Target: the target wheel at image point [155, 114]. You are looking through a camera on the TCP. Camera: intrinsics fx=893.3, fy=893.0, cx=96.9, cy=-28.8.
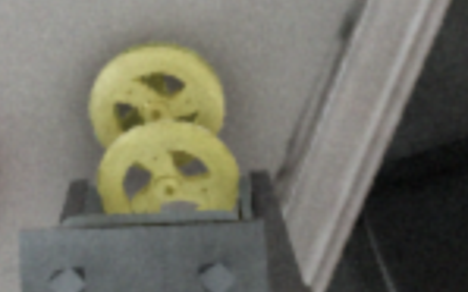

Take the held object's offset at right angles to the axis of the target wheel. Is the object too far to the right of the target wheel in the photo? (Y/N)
Y

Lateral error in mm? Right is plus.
1.8 mm

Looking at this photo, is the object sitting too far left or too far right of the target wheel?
It's sitting too far right.

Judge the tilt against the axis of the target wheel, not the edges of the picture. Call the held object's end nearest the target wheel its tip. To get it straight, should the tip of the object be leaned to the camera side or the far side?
Lean it 5° to the far side.

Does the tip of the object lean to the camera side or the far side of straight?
It leans to the camera side, by 5°.

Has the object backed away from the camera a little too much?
Yes

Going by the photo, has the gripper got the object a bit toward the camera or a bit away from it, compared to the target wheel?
A bit away from the camera, 9.5 mm.
